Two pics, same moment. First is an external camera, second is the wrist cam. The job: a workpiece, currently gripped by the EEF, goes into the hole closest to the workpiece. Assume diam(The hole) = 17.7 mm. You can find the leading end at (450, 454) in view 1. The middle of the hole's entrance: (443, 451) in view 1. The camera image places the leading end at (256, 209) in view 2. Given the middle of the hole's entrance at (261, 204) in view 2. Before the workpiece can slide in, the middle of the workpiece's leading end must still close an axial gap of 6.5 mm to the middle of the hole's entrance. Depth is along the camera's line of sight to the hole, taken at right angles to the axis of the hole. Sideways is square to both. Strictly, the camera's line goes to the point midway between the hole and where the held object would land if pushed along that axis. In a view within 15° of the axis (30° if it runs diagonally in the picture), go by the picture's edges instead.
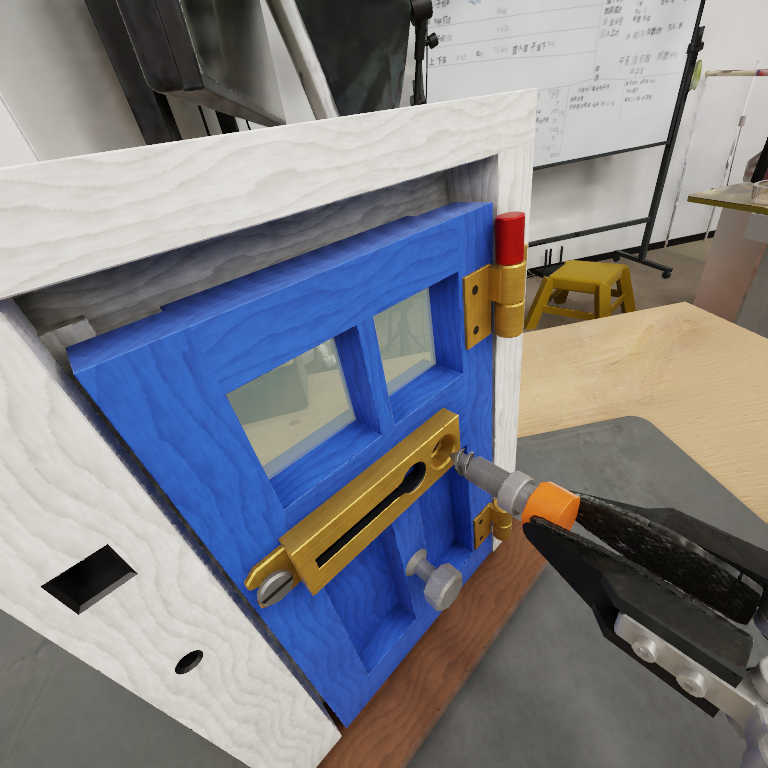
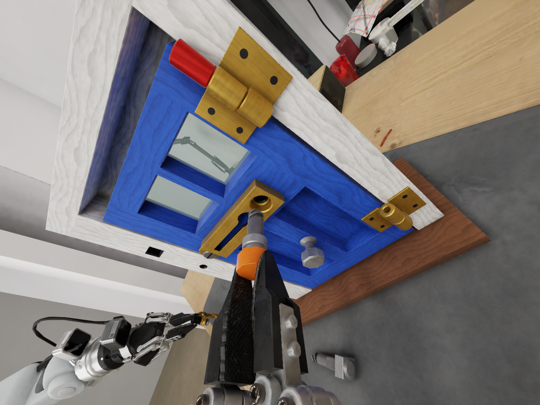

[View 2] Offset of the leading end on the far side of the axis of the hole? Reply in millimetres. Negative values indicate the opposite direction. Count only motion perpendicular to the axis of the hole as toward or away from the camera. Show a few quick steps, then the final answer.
View 2: leading end at (256, 209), hole at (261, 204)
View 1: leading end at (450, 454), hole at (443, 451)
Let g be the gap along the axis, d the offset away from view 2's camera, and s the offset to the right in view 2
s ≈ -4.3 mm
In view 2 it looks 3.7 mm out along the axis: 0.67 g + 0.74 d + 0.01 s = 3.7
In view 1 it looks -0.5 mm across the axis (down is positive): 1.0 d - 0.05 s = -0.5
Solving: g = 6.4 mm, d = -0.7 mm
So: -0.7
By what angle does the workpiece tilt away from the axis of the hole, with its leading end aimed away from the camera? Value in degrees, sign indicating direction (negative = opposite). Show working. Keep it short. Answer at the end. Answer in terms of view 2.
If it were straight, the workpiece would be seen about 44° from end-on
It's seen about 44° from end-on
Its rear end leans 44 - 44 = 0°
So: 0
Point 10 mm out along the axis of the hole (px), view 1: (459, 460)
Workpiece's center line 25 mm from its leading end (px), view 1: (495, 481)
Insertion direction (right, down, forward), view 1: [-0.67, -0.32, 0.67]
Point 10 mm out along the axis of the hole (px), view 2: (261, 212)
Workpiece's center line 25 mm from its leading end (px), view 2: (255, 233)
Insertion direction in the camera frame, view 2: [-0.08, -0.67, 0.74]
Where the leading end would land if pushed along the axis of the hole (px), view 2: (256, 203)
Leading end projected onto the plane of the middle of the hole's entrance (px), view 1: (440, 448)
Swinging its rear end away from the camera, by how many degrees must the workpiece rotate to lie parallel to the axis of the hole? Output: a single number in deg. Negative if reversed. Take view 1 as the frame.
3
